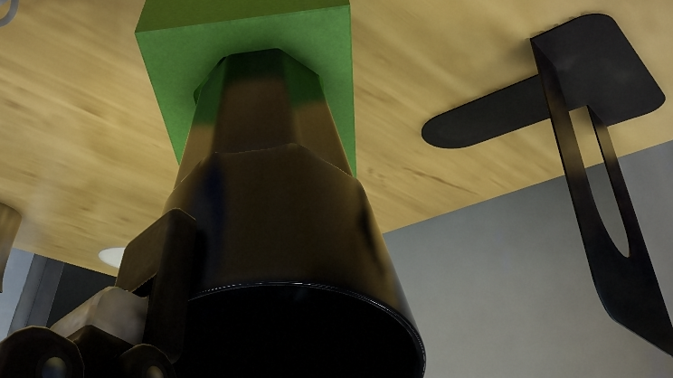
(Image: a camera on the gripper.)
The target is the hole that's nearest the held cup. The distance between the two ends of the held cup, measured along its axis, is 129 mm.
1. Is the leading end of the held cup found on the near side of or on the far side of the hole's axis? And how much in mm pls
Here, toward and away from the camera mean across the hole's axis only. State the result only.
near side, 6 mm

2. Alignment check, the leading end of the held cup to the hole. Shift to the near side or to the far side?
far side

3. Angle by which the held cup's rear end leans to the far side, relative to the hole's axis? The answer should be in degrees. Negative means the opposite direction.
-5

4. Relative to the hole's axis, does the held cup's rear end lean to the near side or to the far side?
near side

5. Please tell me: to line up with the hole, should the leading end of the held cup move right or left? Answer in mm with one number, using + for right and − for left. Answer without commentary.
-1
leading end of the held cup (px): (261, 100)
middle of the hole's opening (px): (260, 106)
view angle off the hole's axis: 38 degrees
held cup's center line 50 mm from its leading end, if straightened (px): (262, 181)
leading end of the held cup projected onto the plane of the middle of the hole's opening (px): (261, 96)
